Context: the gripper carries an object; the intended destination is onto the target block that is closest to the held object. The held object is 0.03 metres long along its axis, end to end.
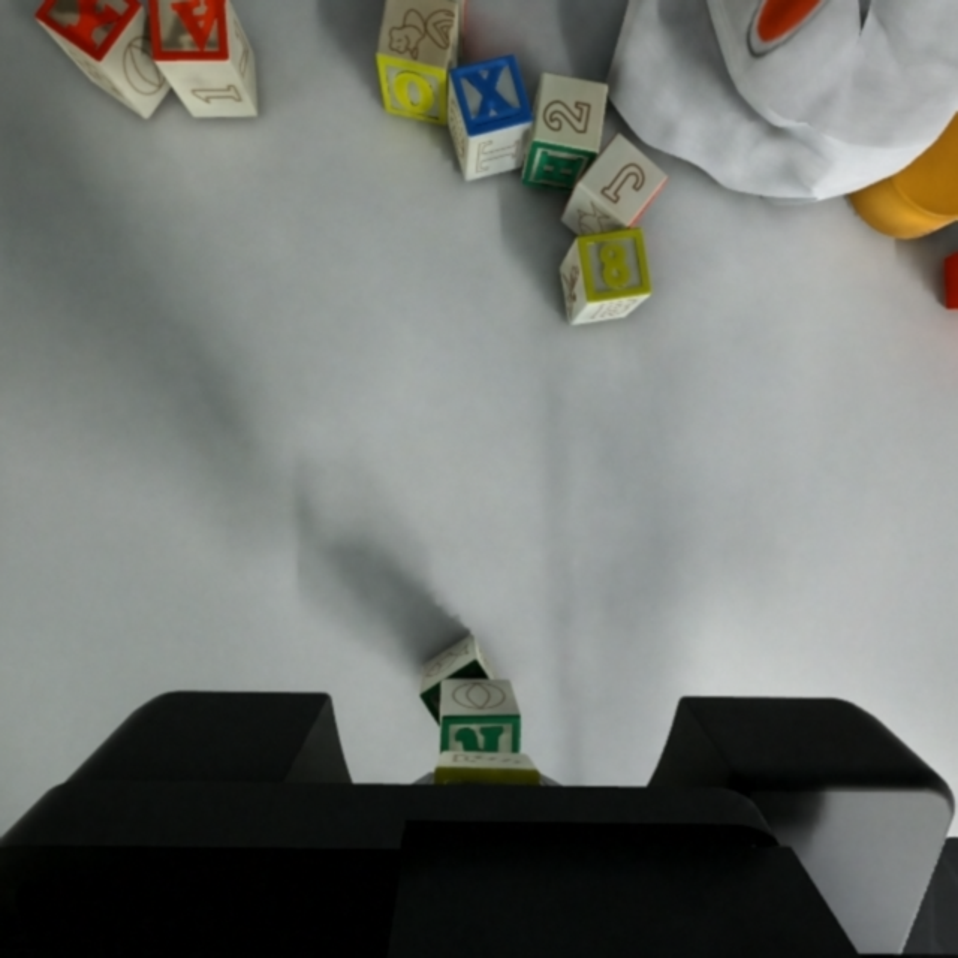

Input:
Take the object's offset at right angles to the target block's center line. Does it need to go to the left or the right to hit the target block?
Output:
right
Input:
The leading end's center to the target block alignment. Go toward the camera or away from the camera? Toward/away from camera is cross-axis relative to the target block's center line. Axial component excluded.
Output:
toward
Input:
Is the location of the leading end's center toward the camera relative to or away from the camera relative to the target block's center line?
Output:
away
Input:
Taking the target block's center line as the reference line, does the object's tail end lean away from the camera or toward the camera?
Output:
toward
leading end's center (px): (483, 804)
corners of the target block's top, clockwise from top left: (440, 715), (522, 715), (519, 794), (437, 796)
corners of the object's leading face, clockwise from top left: (441, 750), (528, 753), (530, 863), (435, 860)
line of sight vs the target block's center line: 33 degrees
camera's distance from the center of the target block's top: 19.4 cm
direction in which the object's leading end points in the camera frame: [-0.01, 0.40, 0.91]
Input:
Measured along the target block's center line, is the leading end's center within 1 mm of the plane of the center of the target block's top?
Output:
no
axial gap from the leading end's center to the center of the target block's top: 19 mm
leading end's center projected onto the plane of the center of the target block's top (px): (479, 766)
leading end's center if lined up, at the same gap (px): (484, 792)
